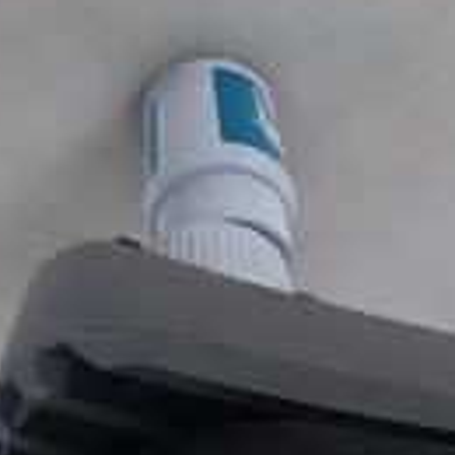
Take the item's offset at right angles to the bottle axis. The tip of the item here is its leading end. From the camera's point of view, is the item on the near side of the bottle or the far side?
The far side.

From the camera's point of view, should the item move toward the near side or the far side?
Toward the near side.

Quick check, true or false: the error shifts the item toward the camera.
False

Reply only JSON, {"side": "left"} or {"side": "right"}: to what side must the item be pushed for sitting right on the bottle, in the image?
{"side": "right"}
